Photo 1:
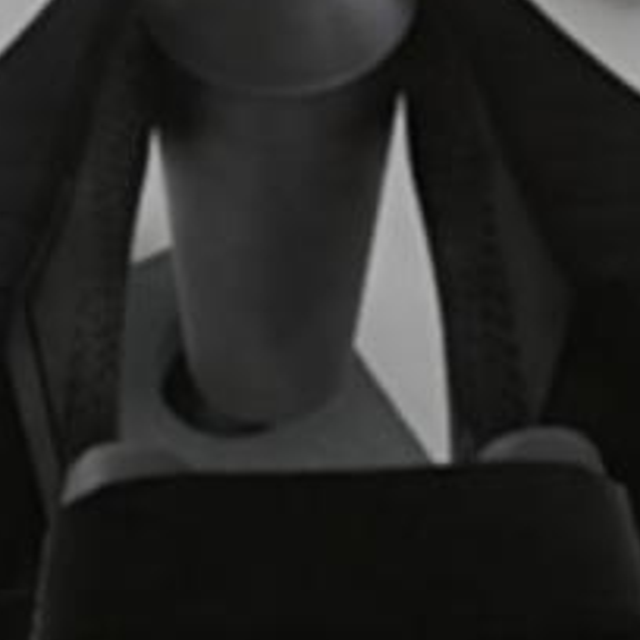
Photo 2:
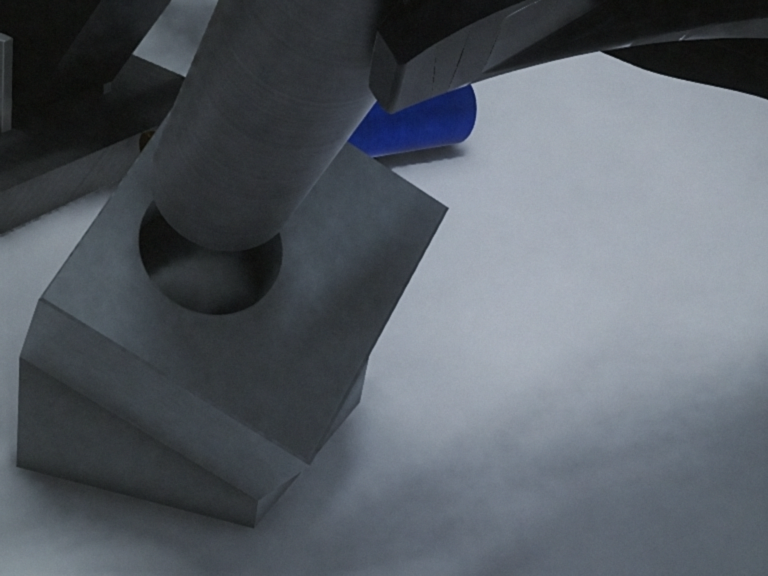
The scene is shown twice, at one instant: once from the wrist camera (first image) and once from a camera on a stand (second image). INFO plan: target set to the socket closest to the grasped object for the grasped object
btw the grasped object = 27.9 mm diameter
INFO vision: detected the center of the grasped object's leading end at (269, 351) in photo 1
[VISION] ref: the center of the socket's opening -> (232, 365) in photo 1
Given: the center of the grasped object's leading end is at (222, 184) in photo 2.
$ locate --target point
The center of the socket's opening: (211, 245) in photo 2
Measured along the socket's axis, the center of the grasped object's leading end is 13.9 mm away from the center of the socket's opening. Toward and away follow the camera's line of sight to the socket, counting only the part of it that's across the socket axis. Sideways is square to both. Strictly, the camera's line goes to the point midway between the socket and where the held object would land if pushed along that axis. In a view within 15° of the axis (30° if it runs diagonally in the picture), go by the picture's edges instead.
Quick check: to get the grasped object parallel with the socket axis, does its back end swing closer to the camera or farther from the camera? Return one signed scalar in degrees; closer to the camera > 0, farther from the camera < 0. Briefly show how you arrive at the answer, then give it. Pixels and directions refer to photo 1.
If it were straight, the grasped object would be seen about 21° from end-on
It's seen about 22° from end-on
Its back end leans 22 - 21 = 1° farther from the camera, so its leading end points closer to the camera
So: 1
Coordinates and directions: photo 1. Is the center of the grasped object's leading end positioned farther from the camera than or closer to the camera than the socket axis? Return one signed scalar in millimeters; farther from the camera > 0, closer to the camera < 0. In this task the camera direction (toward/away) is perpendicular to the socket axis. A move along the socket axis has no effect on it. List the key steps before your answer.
Photo 1: leading end at (269, 351), socket at (232, 365)
Photo 2: leading end at (222, 184), socket at (211, 245)
Let g be the gap along the axis, d the offset away from photo 1's camera, and s the offset to the right in photo 1
s ≈ 6.6 mm
In photo 1 it looks 2.0 mm out along the axis: 0.35 g + 0.94 d - 0.04 s = 2.0
In photo 2 it looks 10.7 mm out along the axis: 0.41 g - 0.8 d + 0.43 s = 10.7
Solving: g = 13.8 mm, d = -2.7 mm
So: -2.7
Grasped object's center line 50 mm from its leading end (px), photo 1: (272, 214)
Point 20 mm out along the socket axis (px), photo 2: (236, 207)
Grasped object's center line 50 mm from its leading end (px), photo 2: (293, 60)
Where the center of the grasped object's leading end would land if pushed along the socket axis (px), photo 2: (206, 211)
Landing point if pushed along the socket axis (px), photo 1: (268, 377)
